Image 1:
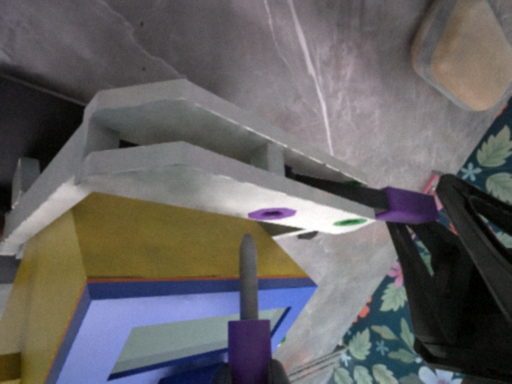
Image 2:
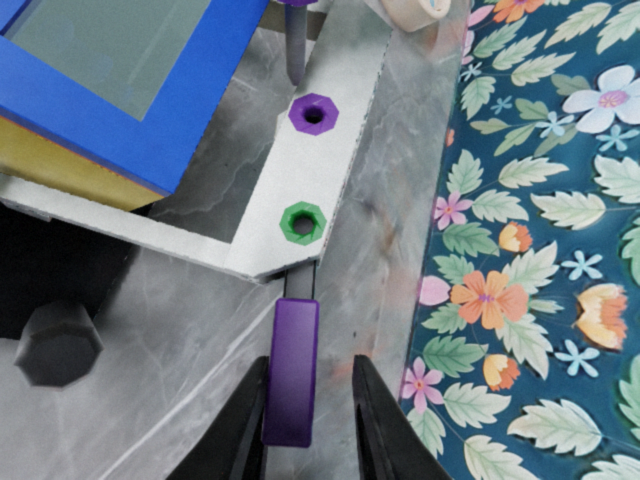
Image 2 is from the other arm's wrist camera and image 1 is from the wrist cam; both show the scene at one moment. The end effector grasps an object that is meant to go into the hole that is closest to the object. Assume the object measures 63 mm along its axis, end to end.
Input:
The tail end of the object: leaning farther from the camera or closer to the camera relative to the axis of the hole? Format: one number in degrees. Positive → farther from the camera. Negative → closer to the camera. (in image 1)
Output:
-6
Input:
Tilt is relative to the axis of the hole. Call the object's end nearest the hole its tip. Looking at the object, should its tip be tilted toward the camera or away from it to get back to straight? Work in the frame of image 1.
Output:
toward
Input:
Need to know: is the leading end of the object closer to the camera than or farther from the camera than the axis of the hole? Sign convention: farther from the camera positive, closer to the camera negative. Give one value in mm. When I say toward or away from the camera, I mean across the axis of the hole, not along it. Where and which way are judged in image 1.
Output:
2
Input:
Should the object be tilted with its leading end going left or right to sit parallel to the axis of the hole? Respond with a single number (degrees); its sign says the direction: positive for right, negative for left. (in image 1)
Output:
-1
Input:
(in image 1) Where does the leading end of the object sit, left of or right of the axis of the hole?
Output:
Left
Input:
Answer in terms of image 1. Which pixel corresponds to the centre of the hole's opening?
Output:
(271, 214)
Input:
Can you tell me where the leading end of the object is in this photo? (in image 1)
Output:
(247, 234)
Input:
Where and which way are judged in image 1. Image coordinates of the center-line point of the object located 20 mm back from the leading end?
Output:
(248, 293)
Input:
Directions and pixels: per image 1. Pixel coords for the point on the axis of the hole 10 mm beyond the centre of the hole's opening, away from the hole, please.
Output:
(274, 242)
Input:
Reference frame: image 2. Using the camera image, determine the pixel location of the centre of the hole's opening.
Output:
(313, 113)
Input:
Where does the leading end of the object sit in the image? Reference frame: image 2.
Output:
(295, 83)
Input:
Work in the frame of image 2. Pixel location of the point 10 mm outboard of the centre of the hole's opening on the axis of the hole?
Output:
(313, 92)
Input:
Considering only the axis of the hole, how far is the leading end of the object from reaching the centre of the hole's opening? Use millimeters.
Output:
6 mm
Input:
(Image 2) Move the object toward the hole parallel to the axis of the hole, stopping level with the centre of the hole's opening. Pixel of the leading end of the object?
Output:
(296, 97)
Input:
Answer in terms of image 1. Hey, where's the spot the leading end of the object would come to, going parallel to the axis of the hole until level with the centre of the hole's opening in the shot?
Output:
(246, 217)
